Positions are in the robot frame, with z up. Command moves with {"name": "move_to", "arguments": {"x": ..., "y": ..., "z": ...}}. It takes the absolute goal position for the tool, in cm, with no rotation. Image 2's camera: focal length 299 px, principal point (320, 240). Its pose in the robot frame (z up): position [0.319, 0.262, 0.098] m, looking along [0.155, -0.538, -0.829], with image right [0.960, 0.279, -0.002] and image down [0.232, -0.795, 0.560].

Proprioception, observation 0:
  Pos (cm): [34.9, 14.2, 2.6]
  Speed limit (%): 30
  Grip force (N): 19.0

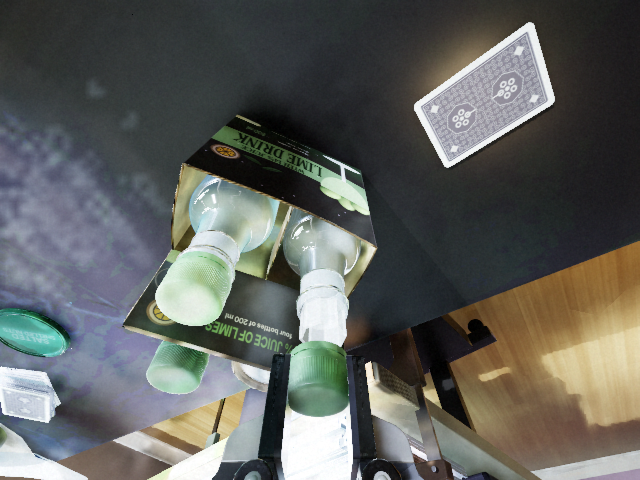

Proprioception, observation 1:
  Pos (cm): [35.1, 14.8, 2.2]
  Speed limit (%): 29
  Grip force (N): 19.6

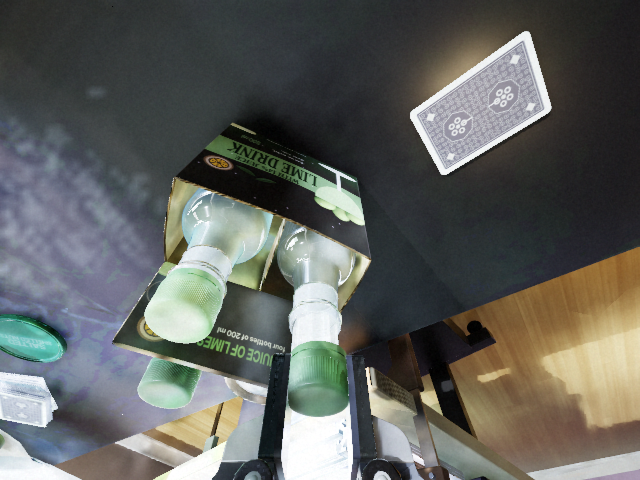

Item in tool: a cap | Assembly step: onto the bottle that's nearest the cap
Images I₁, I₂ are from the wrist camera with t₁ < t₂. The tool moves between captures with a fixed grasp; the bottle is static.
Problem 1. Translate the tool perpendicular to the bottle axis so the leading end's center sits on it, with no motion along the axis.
{"name": "move_to", "arguments": {"x": 34.9, "y": 14.9, "z": 2.2}}
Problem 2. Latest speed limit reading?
29%
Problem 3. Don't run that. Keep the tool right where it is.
{"name": "move_to", "arguments": {"x": 35.1, "y": 14.8, "z": 2.2}}
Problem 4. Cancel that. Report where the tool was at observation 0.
[34.9, 14.2, 2.6]
